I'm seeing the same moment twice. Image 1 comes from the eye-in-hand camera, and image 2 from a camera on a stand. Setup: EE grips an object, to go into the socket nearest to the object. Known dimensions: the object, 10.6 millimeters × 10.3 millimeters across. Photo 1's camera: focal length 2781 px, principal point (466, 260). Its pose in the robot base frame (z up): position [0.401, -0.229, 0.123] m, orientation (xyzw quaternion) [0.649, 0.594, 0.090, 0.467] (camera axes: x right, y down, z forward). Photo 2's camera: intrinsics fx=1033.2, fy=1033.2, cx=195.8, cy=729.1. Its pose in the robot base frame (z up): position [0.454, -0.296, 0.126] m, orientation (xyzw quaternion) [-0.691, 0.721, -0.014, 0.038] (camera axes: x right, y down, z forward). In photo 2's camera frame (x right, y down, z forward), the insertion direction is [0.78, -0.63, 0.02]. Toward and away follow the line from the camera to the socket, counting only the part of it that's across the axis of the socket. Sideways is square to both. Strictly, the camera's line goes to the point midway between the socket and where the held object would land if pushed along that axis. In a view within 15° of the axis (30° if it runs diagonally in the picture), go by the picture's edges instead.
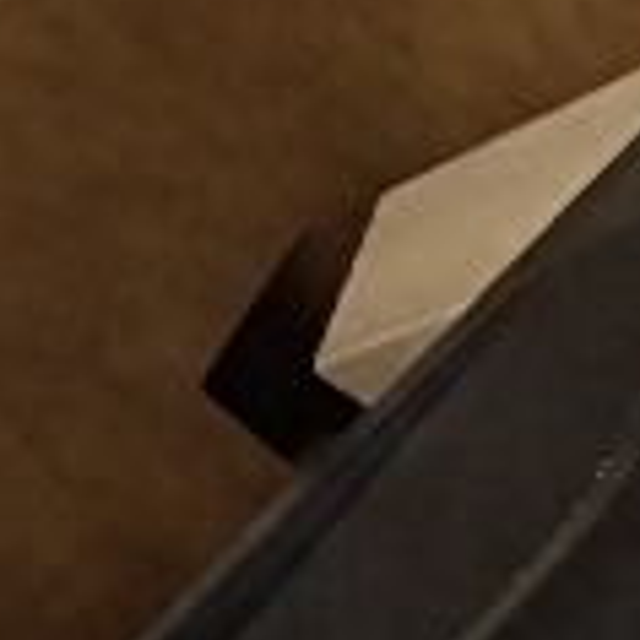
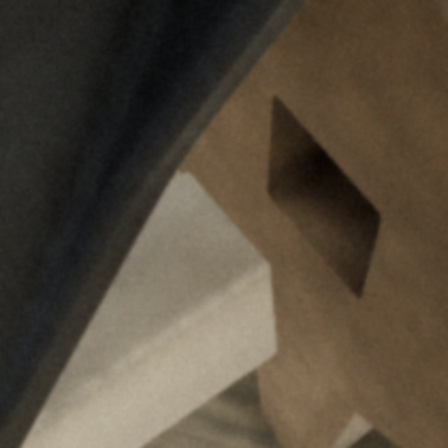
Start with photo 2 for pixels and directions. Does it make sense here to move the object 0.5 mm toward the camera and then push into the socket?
No. Tilt the object's tail end 3.9 degrees down in the image, pivoting on its leading end. Roll it 10.5 degrees clockwise, as seen from its tail end. Then make that move, and slide it straight in.
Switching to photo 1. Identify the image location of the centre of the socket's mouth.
(340, 372)
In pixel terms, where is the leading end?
(427, 332)
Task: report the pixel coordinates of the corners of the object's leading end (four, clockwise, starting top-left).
(381, 189), (540, 295), (474, 477), (307, 372)
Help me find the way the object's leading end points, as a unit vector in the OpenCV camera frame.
[-0.56, 0.24, 0.79]
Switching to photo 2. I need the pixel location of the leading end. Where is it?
(235, 265)
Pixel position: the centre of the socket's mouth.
(319, 204)
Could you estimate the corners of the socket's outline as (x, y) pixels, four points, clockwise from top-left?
(273, 91), (382, 216), (360, 301), (267, 193)
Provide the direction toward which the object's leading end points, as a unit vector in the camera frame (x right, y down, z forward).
[0.82, -0.58, 0.03]
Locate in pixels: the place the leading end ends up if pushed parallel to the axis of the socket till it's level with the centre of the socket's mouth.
(314, 201)
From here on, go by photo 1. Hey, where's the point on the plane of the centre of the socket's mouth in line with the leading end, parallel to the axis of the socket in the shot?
(351, 373)
